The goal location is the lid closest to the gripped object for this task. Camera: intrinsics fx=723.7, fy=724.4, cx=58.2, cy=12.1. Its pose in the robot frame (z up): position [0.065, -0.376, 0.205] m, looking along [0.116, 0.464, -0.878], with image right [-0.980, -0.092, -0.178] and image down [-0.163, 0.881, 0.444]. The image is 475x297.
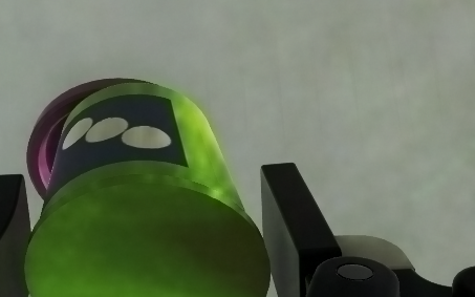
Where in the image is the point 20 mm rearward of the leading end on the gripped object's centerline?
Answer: (135, 191)

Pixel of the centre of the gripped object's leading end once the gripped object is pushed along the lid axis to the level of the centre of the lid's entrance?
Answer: (136, 135)

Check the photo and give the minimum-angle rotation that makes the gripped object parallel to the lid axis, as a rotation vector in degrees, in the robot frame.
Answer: [-2, 5, 0]

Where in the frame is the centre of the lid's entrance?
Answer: (119, 168)

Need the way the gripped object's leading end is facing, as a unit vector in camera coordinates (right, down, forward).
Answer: [0.09, -0.42, 0.90]

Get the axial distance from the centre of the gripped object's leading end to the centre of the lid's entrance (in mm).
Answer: 2.3

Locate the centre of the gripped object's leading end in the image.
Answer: (135, 140)

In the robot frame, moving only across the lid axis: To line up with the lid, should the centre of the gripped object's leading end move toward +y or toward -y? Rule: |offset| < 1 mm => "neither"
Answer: +y

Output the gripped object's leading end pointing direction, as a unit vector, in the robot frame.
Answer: [0.08, 0.04, -1.00]

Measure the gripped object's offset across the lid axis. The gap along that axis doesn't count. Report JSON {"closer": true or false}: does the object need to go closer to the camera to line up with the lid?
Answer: {"closer": false}

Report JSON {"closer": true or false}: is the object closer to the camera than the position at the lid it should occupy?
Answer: {"closer": true}

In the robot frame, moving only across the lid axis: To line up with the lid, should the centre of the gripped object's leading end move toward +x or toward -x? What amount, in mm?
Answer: 2.9 mm +x

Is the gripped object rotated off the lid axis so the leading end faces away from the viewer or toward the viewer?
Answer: away

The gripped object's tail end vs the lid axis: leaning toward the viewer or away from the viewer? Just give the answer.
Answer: toward

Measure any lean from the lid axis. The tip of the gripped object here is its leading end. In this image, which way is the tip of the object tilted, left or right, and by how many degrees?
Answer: Left, 5 degrees

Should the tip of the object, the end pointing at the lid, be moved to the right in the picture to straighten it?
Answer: Yes

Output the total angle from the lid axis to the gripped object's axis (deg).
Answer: 5
